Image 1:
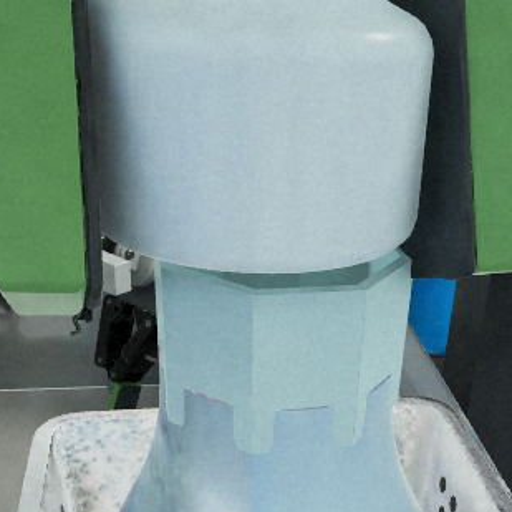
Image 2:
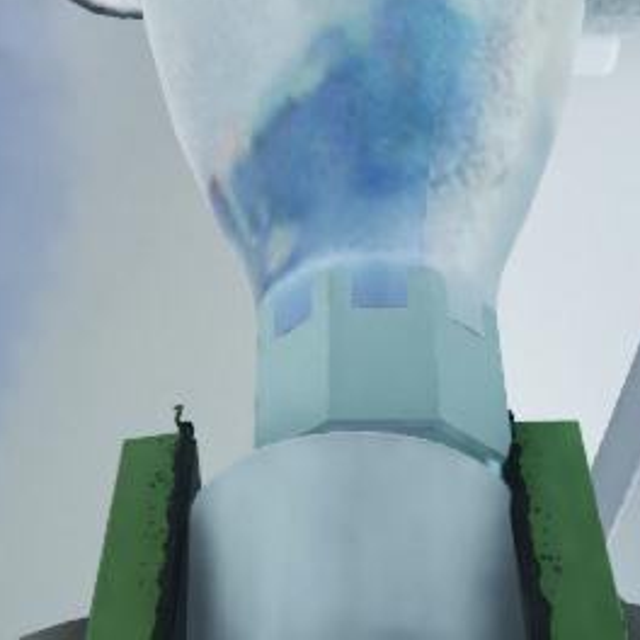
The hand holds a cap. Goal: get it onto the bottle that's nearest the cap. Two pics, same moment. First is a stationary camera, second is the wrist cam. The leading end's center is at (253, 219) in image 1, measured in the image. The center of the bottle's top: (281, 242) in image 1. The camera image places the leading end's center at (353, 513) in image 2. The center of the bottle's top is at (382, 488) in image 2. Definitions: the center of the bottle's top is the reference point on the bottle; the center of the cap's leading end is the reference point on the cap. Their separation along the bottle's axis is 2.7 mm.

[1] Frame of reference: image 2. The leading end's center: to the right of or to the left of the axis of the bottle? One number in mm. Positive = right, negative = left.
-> -3.2

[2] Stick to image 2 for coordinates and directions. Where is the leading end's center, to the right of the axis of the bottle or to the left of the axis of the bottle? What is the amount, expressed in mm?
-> left, 3.2 mm
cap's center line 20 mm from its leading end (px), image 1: (258, 15)
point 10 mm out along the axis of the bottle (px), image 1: (284, 150)
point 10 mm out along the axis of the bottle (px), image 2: (386, 582)
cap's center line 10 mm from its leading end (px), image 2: (356, 610)
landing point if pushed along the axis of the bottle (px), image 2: (352, 488)
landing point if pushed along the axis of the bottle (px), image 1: (253, 243)
